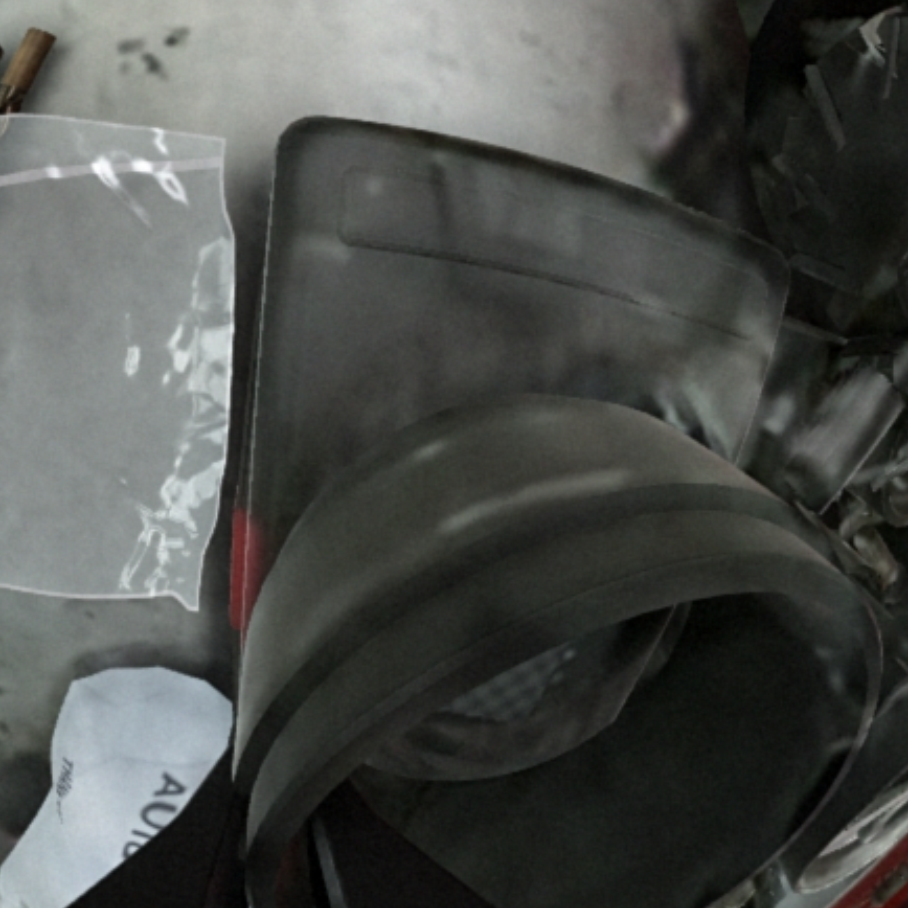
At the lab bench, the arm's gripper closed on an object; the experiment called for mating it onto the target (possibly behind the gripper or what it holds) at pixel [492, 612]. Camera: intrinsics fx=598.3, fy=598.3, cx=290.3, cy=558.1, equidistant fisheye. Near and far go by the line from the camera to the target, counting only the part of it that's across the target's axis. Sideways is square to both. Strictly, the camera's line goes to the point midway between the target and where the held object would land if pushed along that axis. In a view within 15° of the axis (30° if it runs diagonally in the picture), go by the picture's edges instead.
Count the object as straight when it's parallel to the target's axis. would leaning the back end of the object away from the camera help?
yes
